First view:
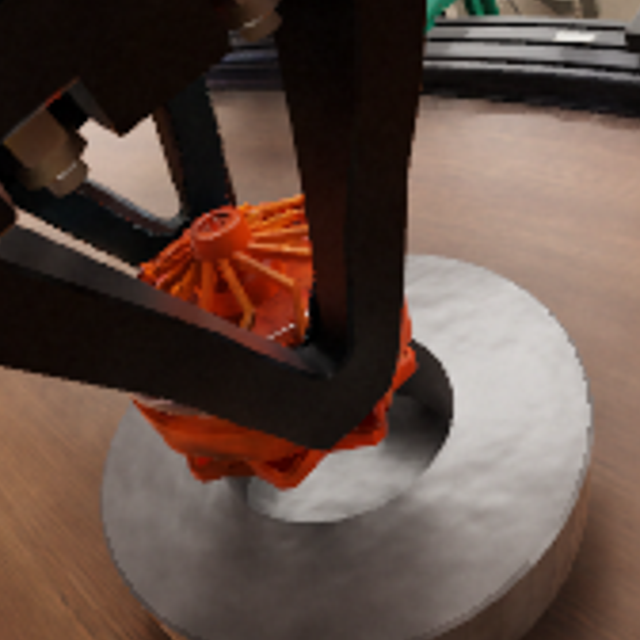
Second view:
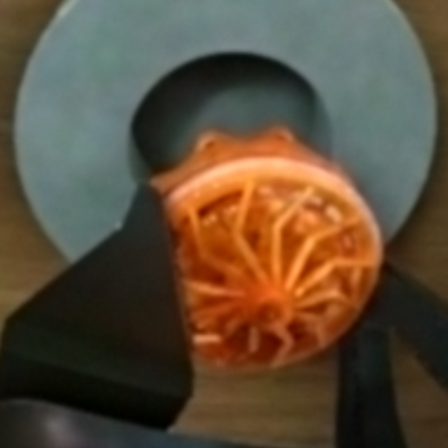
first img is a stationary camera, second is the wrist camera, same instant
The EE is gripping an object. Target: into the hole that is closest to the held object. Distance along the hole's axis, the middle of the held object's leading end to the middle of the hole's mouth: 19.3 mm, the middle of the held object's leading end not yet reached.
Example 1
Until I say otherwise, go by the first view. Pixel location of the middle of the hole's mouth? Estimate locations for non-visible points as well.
[330, 415]
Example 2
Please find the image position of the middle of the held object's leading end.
[284, 384]
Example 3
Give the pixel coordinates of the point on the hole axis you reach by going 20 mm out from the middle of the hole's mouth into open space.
[304, 346]
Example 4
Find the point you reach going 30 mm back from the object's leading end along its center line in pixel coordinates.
[228, 254]
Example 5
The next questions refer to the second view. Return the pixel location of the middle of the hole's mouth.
[231, 151]
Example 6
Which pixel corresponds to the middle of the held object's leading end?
[247, 221]
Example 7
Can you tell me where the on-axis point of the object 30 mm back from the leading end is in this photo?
[265, 296]
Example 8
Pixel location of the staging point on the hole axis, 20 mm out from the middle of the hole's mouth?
[239, 189]
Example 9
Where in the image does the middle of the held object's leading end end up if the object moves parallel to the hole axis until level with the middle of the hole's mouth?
[238, 182]
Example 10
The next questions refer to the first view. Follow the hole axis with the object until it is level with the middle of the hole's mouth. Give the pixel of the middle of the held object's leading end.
[312, 449]
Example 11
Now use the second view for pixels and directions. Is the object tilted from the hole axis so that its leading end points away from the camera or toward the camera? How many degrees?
away, 1 deg
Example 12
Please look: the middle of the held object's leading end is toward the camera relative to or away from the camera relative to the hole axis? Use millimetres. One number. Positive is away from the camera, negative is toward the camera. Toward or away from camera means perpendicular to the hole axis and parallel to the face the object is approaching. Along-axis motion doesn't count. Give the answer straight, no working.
9.4
